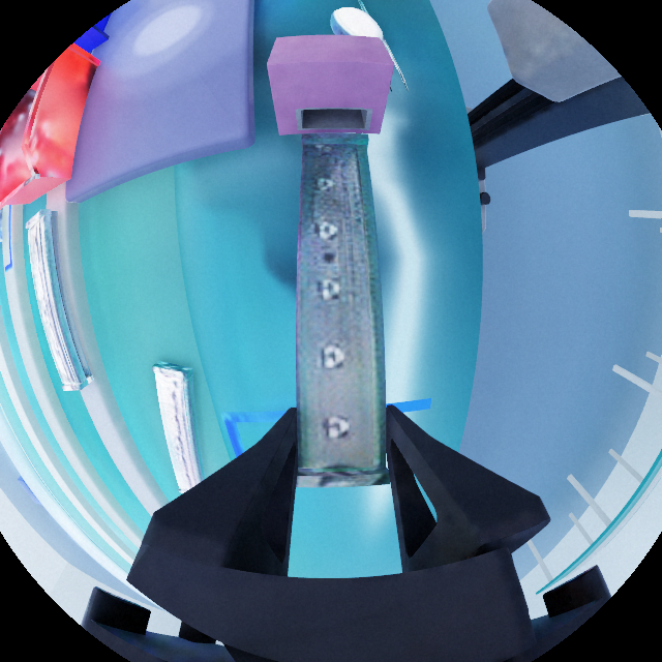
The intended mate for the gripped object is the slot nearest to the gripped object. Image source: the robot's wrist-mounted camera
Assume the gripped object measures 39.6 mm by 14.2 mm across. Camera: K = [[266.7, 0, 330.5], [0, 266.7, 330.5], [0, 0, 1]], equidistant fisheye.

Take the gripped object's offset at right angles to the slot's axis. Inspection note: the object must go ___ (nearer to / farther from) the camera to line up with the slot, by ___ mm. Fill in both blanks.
Nearer to, 2.8 mm
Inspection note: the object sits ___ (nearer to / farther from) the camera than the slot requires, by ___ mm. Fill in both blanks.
Farther from, 2.8 mm
